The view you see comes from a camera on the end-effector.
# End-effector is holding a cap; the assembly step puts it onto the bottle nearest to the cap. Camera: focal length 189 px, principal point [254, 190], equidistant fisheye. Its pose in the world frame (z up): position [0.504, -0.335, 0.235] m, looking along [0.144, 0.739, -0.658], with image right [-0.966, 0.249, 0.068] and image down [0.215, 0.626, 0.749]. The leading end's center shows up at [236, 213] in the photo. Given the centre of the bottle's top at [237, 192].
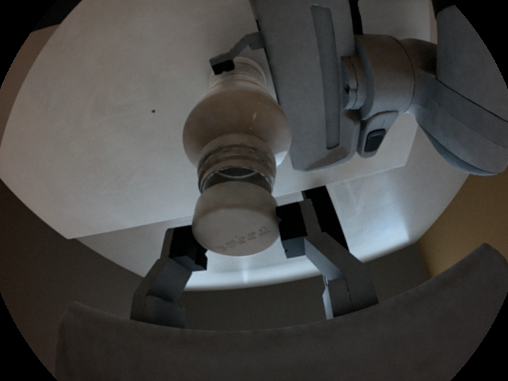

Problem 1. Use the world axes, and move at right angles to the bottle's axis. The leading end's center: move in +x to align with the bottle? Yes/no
No
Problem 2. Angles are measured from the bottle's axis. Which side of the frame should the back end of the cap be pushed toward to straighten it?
Right
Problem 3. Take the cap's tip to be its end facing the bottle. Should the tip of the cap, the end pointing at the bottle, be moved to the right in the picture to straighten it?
No
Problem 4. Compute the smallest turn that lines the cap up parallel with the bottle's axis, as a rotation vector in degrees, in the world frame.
[-8, 0, 0]
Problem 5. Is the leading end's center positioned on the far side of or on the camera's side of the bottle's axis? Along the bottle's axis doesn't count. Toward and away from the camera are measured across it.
Far side
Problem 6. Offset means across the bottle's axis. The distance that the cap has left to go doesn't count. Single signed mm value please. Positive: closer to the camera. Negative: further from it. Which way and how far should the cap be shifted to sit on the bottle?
7.6
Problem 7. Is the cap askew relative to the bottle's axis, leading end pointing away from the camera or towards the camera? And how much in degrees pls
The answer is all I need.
Away, 8°
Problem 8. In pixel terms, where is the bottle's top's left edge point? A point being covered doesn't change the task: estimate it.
[200, 193]
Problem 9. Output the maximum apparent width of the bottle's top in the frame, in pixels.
73 px
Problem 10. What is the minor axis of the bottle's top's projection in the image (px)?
48 px
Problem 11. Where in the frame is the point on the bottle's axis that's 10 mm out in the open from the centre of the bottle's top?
[237, 211]
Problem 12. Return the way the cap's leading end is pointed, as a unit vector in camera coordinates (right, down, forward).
[-0.04, -0.65, 0.76]
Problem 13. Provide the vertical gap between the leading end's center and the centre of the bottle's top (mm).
6.1 mm
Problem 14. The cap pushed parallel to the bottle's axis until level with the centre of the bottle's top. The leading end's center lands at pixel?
[236, 203]
